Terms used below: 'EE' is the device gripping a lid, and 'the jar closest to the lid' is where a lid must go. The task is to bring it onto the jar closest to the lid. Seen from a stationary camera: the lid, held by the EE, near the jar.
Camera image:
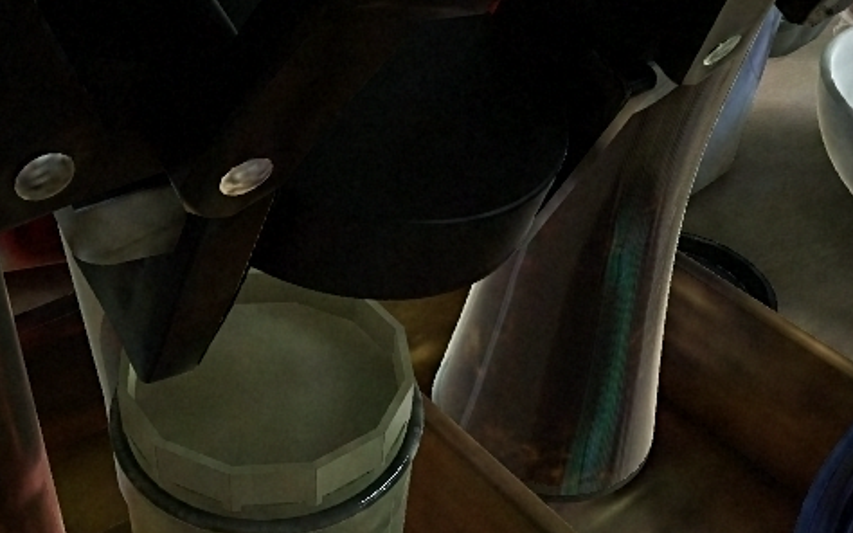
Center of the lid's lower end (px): [344, 145]
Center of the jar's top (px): [267, 358]
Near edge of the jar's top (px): [261, 476]
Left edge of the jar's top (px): [117, 356]
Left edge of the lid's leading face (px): [138, 108]
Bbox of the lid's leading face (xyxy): [138, 22, 533, 301]
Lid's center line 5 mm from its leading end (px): [353, 113]
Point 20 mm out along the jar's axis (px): [266, 253]
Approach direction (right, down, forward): [-0.05, 0.75, 0.65]
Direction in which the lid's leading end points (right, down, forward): [-0.25, 0.64, 0.73]
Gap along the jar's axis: 37.9 mm
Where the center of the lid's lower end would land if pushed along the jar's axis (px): [334, 362]
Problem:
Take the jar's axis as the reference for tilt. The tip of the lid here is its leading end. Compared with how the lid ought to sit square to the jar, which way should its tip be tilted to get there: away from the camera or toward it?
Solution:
Toward it
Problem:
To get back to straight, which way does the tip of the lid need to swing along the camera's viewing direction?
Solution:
Toward the camera
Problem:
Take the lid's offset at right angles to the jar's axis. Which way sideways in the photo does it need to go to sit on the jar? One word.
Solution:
left
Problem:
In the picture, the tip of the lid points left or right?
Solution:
left
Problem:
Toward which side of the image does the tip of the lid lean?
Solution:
Left
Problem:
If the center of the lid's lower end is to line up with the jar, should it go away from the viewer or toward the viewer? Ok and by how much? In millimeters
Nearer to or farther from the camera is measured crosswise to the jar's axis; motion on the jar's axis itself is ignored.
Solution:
Away, 0.7 mm
